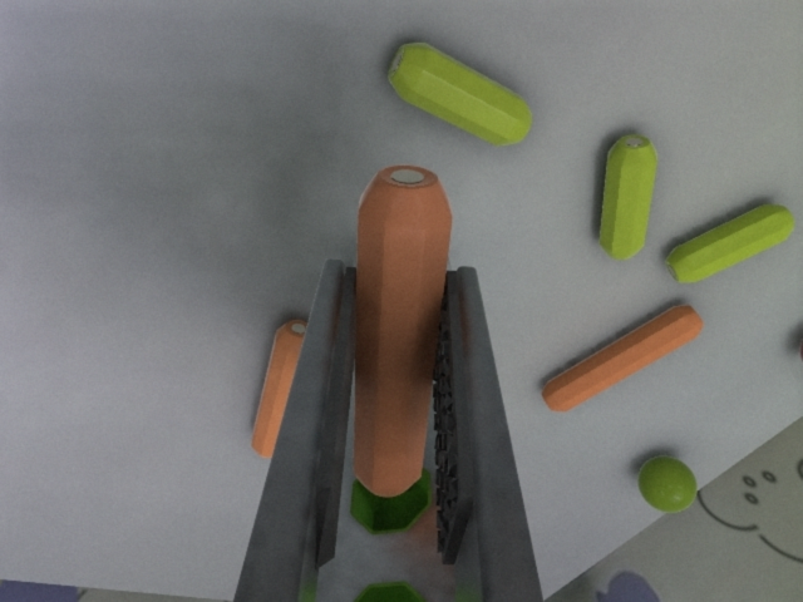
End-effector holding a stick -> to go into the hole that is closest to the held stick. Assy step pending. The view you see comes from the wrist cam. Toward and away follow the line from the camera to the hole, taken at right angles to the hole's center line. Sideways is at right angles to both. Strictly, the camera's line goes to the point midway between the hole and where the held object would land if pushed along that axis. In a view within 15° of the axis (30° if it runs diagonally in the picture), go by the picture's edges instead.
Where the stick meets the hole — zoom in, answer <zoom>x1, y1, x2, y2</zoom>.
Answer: <zoom>160, 232, 530, 602</zoom>
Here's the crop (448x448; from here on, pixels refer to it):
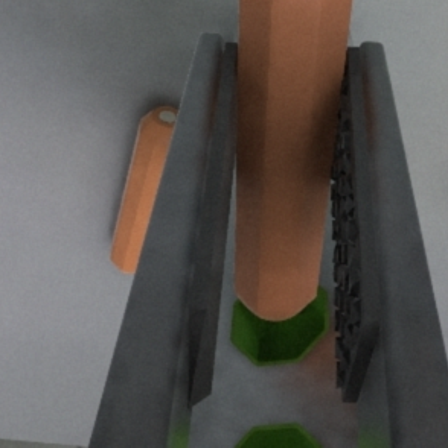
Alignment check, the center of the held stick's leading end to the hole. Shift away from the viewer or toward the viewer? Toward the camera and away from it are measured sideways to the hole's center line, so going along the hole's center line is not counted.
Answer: Toward
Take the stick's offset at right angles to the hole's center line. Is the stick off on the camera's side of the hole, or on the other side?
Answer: the other side
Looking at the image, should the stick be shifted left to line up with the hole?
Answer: Yes
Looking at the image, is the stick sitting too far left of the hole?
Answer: No
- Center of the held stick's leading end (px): [274, 300]
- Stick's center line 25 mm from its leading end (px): [280, 218]
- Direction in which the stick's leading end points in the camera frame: [-0.06, 0.82, 0.57]
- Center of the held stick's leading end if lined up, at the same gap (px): [274, 306]
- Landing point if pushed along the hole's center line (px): [279, 309]
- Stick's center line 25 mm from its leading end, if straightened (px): [239, 233]
